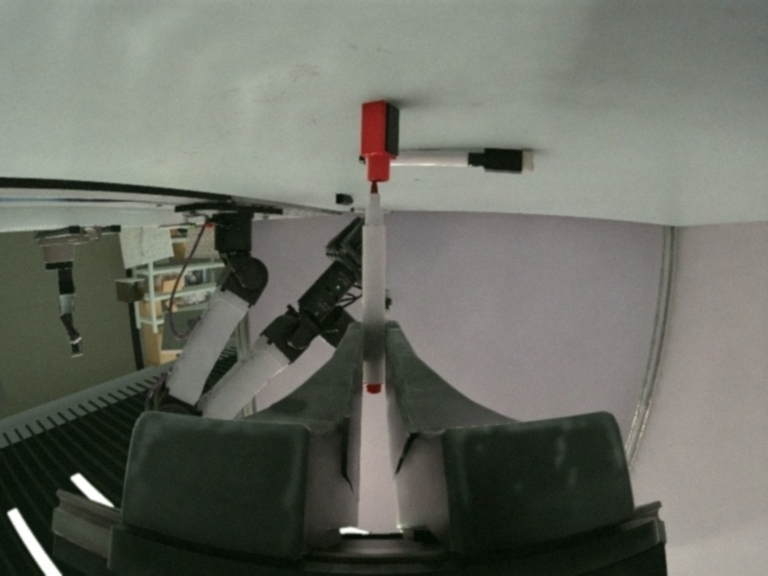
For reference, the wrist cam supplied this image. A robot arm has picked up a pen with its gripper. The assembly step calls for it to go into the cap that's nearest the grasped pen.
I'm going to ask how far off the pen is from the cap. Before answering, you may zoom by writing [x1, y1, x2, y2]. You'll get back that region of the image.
[320, 160, 420, 260]
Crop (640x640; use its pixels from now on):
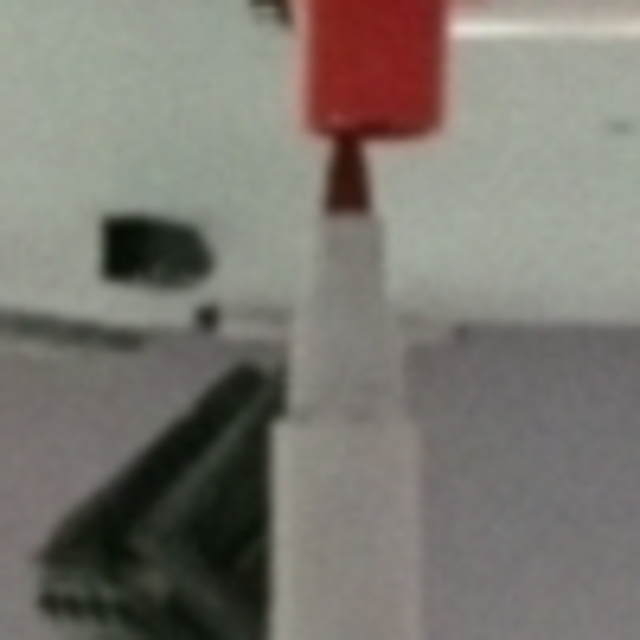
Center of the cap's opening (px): [373, 132]
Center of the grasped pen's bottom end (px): [347, 137]
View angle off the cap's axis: 81°
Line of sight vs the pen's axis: 81°
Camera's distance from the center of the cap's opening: 15.1 cm
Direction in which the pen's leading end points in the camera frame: [0.00, -0.99, -0.13]
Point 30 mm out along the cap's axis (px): [364, 593]
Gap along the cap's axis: 1 mm
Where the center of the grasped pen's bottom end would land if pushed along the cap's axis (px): [348, 124]
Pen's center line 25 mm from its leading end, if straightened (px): [339, 528]
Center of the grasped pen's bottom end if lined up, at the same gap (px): [373, 144]
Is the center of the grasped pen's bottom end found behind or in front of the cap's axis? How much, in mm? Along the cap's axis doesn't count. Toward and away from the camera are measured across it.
Hard to tell from this view: somewhere between 12 mm in front and 1 mm in front. I'd look again from closer, or from another side.
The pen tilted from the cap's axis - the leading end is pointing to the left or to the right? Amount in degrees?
Left, 1°
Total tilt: 1°
